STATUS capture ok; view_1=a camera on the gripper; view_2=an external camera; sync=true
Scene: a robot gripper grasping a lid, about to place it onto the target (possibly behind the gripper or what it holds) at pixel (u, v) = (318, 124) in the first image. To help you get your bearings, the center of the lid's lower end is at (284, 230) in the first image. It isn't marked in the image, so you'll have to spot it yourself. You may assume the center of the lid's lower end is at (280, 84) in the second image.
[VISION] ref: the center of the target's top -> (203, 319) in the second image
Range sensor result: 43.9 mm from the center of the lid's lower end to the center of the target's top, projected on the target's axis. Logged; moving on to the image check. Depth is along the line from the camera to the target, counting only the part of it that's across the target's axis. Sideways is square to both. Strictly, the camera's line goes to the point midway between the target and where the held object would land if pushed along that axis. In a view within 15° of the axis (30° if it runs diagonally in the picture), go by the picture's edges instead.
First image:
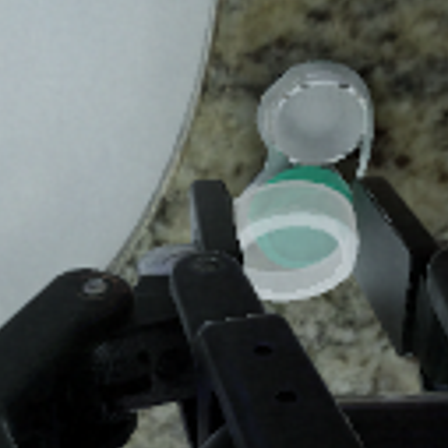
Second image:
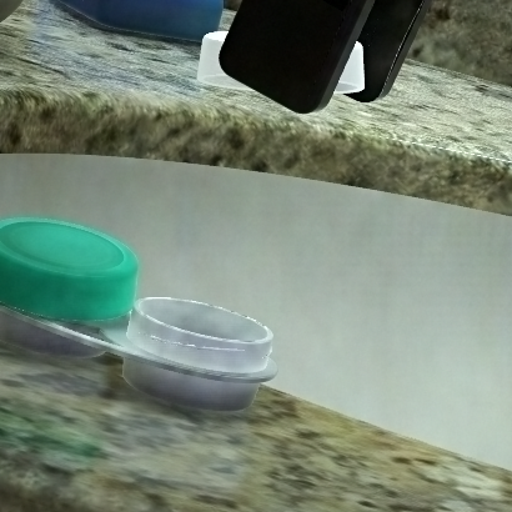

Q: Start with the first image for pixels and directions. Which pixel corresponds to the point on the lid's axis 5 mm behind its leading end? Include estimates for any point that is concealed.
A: (287, 247)
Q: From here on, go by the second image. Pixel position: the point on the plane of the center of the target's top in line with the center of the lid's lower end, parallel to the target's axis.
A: (228, 305)
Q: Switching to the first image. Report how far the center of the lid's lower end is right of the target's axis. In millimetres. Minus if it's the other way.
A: -16.4
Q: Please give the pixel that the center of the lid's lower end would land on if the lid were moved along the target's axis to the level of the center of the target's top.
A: (255, 132)
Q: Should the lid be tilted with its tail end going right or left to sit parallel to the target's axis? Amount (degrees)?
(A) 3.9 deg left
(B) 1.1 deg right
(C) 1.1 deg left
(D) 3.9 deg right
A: D
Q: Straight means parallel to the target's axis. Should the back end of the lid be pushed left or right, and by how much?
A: Right, 3.9°
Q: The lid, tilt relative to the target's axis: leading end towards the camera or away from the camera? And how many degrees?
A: 10.2 deg towards
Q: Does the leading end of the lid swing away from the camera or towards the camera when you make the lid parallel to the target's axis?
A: Away
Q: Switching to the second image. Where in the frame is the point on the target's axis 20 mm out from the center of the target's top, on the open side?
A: (227, 217)
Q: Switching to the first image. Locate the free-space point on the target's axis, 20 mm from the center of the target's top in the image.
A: (335, 164)
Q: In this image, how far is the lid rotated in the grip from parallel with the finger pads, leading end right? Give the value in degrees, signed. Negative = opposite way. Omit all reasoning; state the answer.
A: -0.2
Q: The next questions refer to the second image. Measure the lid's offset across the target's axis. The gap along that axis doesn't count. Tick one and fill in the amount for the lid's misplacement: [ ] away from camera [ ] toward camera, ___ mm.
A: Away from camera, 16.5 mm
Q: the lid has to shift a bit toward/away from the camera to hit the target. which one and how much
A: toward, 16.5 mm
